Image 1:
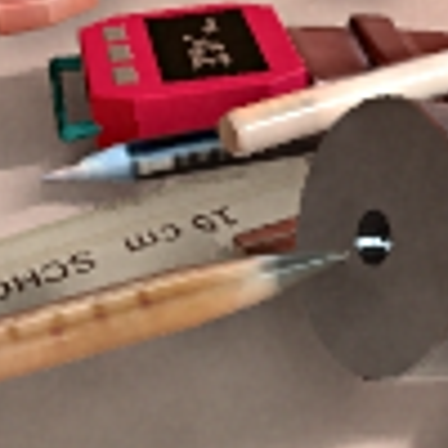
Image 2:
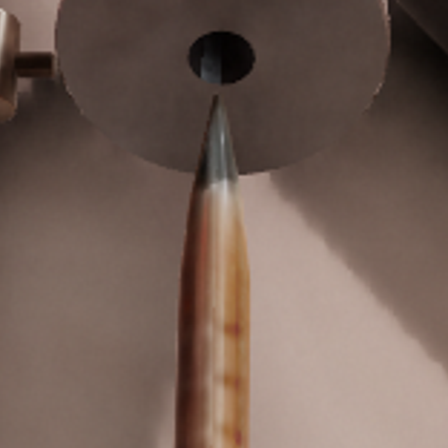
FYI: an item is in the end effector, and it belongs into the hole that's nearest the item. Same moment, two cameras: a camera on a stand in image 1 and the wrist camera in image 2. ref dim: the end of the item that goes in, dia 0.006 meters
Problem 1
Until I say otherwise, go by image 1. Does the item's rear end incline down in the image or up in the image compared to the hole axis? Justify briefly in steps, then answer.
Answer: Leading end at (346, 254)
30 mm back along its center line: (120, 314)
If it were straight, that would be at (128, 246)
The difference has a component of 70.2 px down in the image
At about 8.68 px/mm, that's 70.2 / 8.68 = 8.1 mm
Its rear end leans asin(8.1 / 30) = 16° that way, so its leading end points up in the image
Answer: down

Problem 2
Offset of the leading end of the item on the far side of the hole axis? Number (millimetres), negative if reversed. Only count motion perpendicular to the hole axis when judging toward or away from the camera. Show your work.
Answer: Image 1: leading end at (346, 254), hole at (373, 237)
Image 2: leading end at (218, 96), hole at (221, 58)
Let g be the gap along the axis, d the offset away from image 1's camera, and s the offset downward in image 1
s ≈ 2.3 mm
In image 1 it looks 3.3 mm out along the axis: 0.8 g + 0.6 d - 0.01 s = 3.3
In image 2 it looks -0.2 mm across the axis (right is positive): -0.83 d + 0.56 s = -0.2
Solving: g = 2.8 mm, d = 1.8 mm
Answer: 1.8

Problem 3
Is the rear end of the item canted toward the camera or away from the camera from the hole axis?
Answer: away

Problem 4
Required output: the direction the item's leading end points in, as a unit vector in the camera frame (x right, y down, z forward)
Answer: [0.95, -0.28, 0.12]

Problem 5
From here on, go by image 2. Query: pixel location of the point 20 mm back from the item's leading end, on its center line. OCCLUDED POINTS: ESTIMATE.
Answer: (214, 268)

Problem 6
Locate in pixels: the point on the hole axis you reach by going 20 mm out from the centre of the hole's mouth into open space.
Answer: (217, 192)

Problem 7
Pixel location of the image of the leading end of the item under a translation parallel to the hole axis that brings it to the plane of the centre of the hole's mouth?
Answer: (218, 79)

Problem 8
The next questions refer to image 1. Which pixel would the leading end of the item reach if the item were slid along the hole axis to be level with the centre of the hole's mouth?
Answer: (364, 255)

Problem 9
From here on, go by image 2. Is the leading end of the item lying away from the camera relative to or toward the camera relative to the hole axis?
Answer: away
